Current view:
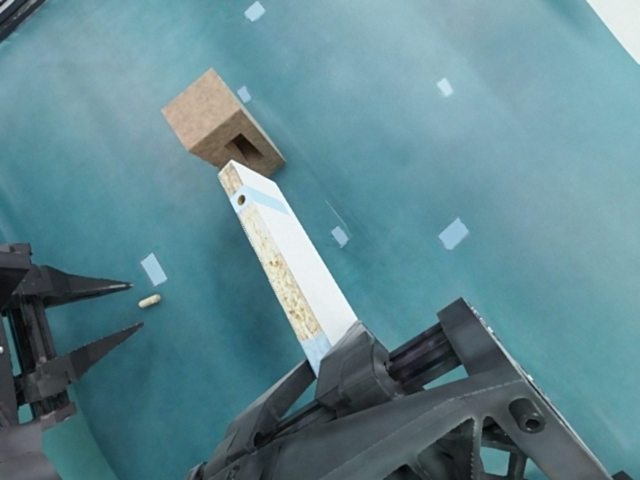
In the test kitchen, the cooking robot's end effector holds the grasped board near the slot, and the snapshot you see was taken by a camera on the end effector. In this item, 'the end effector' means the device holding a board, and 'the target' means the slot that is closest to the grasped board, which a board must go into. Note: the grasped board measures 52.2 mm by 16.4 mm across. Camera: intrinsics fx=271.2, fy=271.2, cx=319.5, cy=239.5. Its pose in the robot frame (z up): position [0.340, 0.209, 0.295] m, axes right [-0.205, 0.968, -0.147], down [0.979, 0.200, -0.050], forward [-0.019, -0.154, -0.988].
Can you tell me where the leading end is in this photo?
[249, 179]
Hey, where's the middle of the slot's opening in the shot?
[246, 151]
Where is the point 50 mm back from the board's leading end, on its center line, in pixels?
[273, 224]
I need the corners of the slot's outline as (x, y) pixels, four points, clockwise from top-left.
[223, 146], [240, 132], [264, 156], [250, 166]
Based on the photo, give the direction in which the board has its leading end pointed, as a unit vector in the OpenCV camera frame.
[-0.49, -0.78, 0.40]
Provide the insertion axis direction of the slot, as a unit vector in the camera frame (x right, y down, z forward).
[-0.57, -0.81, 0.13]
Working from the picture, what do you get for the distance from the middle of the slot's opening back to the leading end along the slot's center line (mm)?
28.4 mm
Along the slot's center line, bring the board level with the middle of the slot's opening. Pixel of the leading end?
[231, 153]
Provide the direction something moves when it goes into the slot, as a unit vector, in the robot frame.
[-0.68, -0.73, 0.00]
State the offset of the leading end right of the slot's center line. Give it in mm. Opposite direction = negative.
-11.5
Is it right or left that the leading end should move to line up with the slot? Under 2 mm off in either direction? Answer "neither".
right
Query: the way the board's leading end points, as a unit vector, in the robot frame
[-0.67, -0.69, -0.29]
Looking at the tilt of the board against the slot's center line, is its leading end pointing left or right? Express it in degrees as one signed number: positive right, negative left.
4
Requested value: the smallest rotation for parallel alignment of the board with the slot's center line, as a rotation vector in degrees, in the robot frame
[-12, 11, 1]
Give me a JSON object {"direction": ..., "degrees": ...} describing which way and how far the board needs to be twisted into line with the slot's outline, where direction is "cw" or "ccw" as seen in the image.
{"direction": "cw", "degrees": 12}
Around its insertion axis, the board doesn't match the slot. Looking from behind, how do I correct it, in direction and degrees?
Clockwise by 12°
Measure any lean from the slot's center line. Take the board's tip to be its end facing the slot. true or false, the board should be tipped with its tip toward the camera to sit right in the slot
true
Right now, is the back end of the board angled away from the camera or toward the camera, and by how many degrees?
Toward the camera, 16 degrees
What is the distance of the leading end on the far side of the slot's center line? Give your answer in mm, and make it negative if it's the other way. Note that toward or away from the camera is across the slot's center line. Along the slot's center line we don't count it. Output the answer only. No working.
-11.0
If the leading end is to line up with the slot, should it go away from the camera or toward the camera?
away
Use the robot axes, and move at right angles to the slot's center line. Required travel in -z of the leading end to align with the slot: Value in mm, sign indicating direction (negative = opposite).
12.7
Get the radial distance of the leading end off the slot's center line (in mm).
15.9 mm
